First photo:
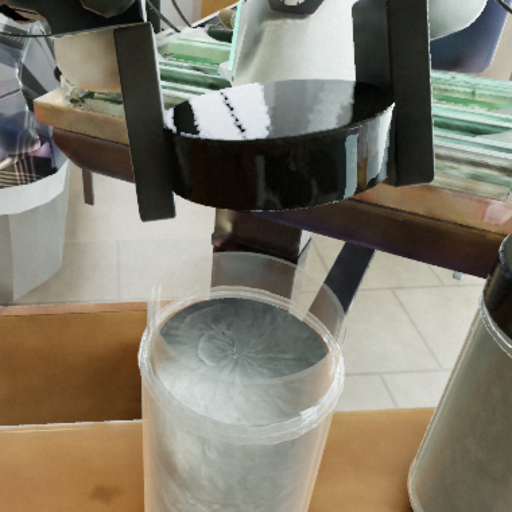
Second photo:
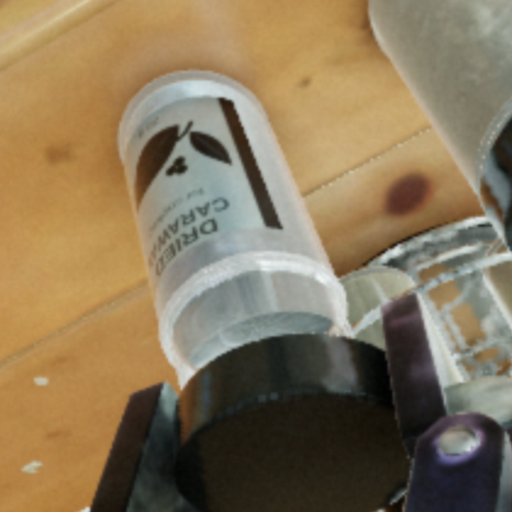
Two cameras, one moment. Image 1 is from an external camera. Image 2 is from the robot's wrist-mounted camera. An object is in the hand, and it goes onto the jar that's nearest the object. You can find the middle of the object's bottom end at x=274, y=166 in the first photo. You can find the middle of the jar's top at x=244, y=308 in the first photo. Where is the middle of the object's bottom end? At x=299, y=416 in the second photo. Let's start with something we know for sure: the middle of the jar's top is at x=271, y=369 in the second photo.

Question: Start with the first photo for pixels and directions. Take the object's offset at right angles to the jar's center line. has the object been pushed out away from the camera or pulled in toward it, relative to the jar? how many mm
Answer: pushed out away from the camera, 17 mm
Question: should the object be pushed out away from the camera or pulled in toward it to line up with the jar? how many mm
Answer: pulled in toward the camera, 17 mm
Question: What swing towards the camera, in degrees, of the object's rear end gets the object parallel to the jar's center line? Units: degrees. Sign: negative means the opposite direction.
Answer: 6
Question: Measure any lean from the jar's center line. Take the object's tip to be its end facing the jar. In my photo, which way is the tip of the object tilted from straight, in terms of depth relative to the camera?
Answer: Toward the camera
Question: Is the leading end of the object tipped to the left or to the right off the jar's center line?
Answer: right
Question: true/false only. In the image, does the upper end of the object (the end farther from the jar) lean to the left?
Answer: true
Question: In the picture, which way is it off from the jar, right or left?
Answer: right
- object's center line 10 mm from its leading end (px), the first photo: x=272, y=118
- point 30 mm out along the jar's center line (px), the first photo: x=259, y=177
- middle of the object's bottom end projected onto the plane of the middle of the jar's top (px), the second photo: x=267, y=320
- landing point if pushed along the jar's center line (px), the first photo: x=262, y=262
